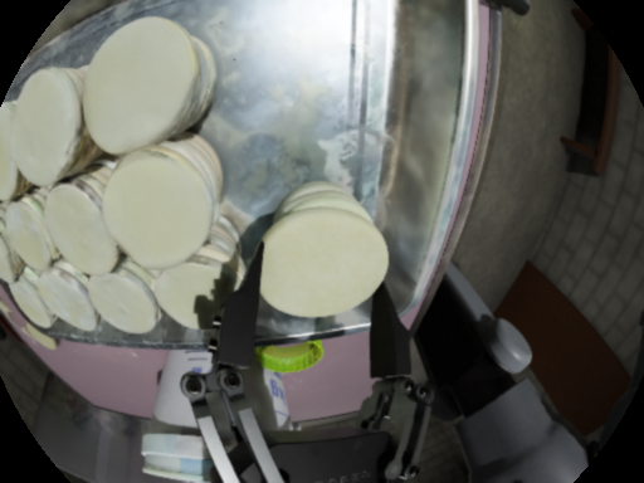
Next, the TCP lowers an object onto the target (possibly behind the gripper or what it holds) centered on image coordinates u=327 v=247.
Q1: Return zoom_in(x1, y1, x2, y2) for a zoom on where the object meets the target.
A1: zoom_in(230, 90, 470, 330)
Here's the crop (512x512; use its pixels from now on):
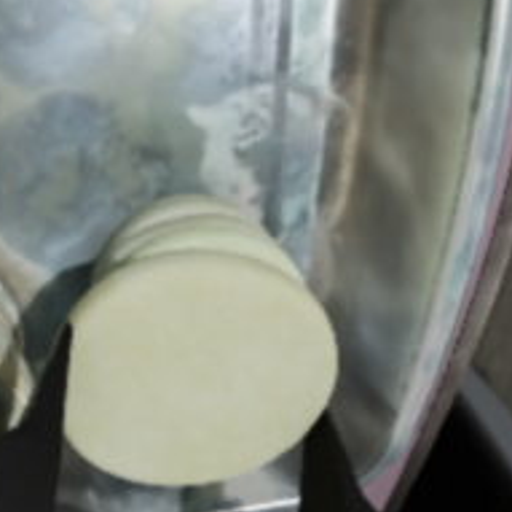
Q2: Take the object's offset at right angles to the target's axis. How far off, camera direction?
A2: 15.9 mm too close to the camera.
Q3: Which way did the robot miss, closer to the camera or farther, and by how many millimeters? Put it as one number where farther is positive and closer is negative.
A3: -15.9 mm
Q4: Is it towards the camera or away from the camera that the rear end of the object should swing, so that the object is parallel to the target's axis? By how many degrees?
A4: 0°
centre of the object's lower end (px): (195, 373)
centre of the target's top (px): (206, 335)
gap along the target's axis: 35.2 mm
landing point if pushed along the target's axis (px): (173, 305)
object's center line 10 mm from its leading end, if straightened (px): (204, 397)
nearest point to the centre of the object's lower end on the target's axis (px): (234, 404)
